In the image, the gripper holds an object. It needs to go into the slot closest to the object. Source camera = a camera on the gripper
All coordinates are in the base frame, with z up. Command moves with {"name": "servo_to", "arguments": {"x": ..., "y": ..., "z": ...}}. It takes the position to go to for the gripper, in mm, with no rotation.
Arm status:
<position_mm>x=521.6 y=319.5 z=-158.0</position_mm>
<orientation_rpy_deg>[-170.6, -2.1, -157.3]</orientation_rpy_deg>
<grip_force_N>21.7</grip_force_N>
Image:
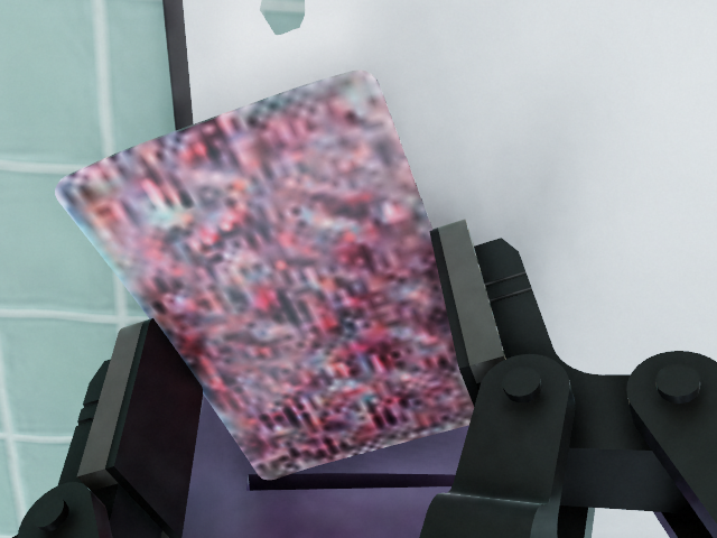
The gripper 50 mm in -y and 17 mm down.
{"name": "servo_to", "arguments": {"x": 521.6, "y": 269.5, "z": -175.0}}
